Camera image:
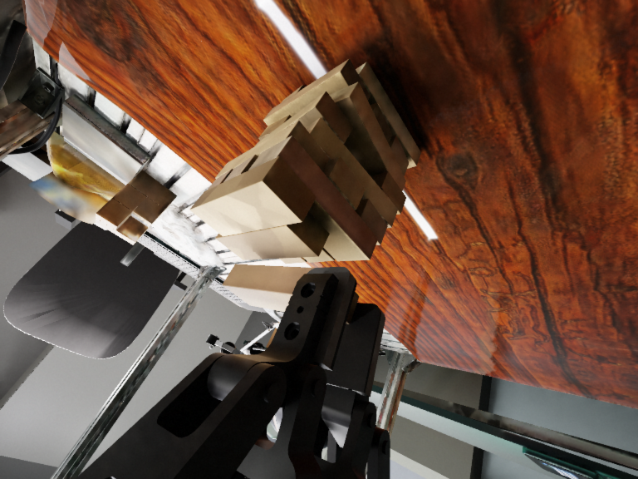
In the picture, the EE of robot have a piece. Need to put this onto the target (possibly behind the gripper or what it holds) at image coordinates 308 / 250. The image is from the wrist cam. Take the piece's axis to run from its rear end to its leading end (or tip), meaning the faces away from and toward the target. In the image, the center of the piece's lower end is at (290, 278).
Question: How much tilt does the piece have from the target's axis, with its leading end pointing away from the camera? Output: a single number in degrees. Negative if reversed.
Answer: 1
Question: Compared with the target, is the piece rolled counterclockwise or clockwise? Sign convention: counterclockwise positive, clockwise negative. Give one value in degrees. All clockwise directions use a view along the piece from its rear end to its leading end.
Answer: -5
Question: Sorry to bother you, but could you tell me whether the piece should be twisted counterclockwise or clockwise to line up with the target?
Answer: Counterclockwise
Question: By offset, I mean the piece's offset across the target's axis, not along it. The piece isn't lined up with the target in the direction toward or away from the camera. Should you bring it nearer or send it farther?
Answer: Farther
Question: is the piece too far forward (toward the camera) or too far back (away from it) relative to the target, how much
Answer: too far forward, 11.6 mm
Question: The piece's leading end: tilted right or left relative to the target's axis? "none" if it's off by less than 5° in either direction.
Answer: none
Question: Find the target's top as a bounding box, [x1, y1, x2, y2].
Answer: [281, 236, 335, 262]
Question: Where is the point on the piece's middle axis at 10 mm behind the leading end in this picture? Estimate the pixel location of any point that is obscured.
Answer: (283, 294)
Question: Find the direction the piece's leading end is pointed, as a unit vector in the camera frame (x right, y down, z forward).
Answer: [0.37, -0.79, 0.49]
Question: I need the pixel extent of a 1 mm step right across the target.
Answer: 1.6
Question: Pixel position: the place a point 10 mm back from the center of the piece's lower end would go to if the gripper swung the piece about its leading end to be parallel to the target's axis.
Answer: (282, 294)
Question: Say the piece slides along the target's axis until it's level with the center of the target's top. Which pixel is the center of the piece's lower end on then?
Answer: (309, 242)
